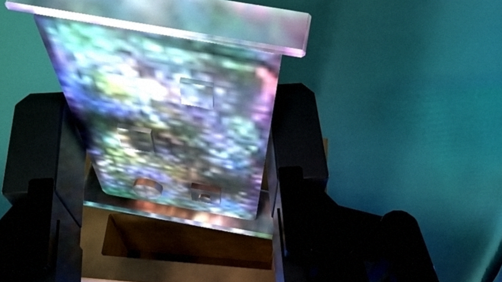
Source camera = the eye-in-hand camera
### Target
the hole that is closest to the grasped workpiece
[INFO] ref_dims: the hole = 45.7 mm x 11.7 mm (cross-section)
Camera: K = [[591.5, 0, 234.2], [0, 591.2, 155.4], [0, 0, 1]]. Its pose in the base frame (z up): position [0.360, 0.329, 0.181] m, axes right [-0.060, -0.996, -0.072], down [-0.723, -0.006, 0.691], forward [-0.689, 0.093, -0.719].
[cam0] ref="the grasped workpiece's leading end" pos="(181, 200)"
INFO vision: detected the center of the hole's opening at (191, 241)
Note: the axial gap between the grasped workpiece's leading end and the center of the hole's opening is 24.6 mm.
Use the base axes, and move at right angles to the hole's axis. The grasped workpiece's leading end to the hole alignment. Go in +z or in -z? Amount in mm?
+z, 1 mm
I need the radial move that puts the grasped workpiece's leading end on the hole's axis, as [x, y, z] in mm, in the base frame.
[-0.6, -0.7, 1.4]
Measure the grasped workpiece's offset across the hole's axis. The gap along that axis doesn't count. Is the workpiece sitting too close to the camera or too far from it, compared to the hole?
Too far
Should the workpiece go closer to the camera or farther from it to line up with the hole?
Closer
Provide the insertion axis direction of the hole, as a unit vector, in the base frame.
[-0.94, 0.09, -0.34]
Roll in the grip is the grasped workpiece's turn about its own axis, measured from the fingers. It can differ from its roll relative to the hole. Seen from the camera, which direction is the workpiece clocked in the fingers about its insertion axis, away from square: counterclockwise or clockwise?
clockwise
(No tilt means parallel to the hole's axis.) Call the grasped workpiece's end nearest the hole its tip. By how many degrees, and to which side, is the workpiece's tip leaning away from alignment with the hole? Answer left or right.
2 degrees, left
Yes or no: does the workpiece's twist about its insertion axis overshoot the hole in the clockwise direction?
Yes
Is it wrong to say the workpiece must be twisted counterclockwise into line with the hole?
No
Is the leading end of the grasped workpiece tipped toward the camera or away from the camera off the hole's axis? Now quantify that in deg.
Toward, 1°
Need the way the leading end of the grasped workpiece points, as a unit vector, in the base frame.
[-0.95, 0.11, -0.31]
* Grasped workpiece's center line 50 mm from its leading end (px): (165, 67)
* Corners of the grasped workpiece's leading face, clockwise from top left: (92, 162), (283, 196), (276, 241), (78, 204)
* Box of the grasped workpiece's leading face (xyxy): [78, 162, 283, 241]
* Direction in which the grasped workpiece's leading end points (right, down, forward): [-0.03, 0.47, 0.88]
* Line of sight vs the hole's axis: 19°
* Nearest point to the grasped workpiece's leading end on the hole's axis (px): (184, 206)
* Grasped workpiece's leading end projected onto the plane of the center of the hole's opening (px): (188, 235)
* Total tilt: 2°
